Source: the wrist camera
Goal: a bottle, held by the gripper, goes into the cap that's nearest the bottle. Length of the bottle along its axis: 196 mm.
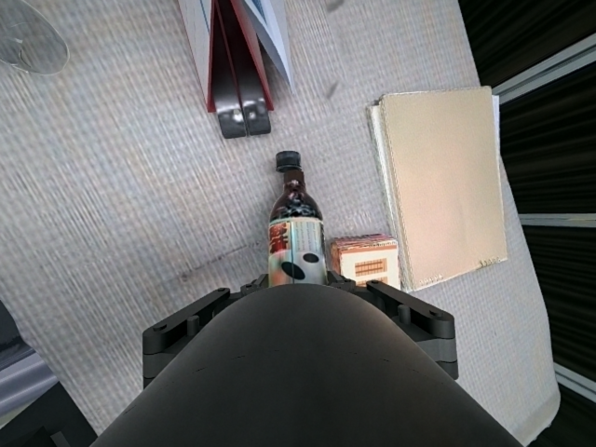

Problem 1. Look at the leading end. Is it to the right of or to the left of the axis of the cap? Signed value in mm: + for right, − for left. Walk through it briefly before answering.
Leading end at (294, 175), cap at (288, 170)
Gap along the axis ≈ 5.7 mm
Pushed straight in, it lands at (293, 170)
Its miss has a component of 5.1 px right
Scale that way ≈ 0.84 px/mm
Offset = 5.1 / 0.84 = 6.1 mm
=> 6.1
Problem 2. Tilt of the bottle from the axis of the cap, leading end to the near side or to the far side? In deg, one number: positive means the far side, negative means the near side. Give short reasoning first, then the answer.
If it were straight, the bottle would be seen about 77° from end-on
It's seen about 62° from end-on
Its back end leans 77 - 62 = 15° to the near side, so its leading end points to the far side
=> 15
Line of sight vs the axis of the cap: 75°
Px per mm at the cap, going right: 0.8
